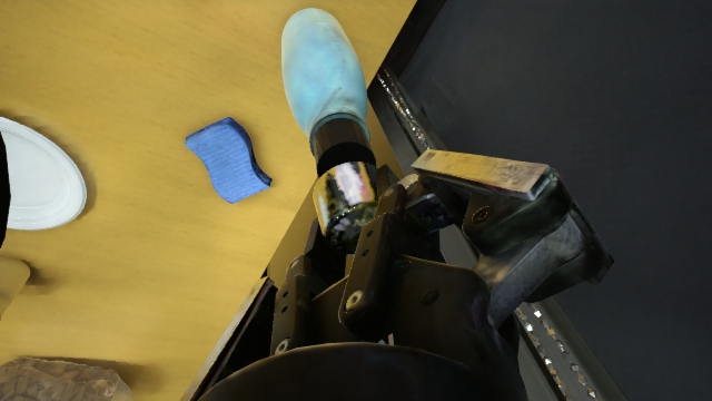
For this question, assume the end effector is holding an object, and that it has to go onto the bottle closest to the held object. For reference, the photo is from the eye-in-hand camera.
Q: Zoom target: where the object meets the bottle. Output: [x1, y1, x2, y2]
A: [260, 100, 420, 260]
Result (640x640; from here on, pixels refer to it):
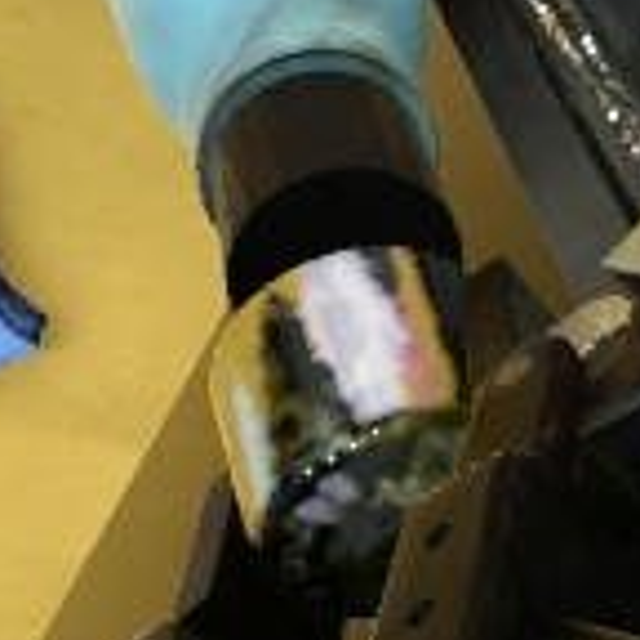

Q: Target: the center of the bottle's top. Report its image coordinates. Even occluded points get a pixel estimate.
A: (345, 274)

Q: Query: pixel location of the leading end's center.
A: (353, 359)

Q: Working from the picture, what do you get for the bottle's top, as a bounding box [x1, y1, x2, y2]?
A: [223, 166, 464, 371]

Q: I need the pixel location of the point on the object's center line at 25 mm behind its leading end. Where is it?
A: (404, 502)

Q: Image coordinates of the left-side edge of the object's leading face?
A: (213, 404)

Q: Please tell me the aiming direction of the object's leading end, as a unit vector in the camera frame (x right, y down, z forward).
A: [-0.26, -0.71, 0.66]

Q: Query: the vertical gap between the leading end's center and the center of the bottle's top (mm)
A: 14.1 mm

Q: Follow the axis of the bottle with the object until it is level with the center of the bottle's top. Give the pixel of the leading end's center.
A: (338, 299)

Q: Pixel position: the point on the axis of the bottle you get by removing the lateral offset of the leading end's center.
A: (361, 333)

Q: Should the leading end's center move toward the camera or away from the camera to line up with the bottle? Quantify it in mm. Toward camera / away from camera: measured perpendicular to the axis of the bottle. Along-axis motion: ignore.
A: Toward, 3.9 mm

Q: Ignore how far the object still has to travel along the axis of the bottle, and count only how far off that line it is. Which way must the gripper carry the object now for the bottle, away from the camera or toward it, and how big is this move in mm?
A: Toward the camera, 3.9 mm.

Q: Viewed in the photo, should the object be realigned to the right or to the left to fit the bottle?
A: Right

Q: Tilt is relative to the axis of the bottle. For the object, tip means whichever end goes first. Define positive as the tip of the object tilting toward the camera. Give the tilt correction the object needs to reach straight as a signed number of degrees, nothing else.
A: -8.5

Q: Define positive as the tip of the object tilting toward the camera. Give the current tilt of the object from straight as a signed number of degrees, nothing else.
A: 8.5
